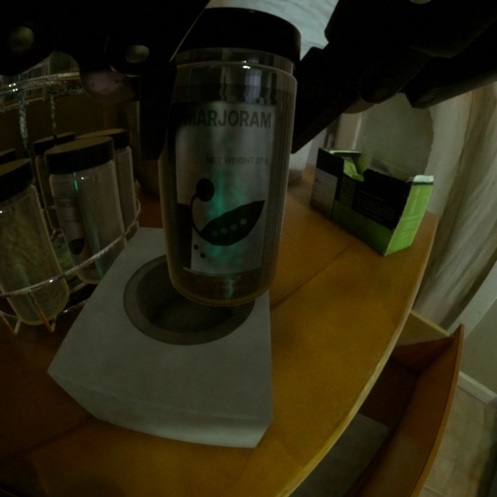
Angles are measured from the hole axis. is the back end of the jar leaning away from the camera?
yes
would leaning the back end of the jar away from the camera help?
no
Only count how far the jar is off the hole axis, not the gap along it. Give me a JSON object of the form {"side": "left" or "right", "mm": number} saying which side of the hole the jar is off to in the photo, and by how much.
{"side": "right", "mm": 14.7}
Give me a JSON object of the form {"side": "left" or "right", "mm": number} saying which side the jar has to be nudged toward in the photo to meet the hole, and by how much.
{"side": "left", "mm": 14.7}
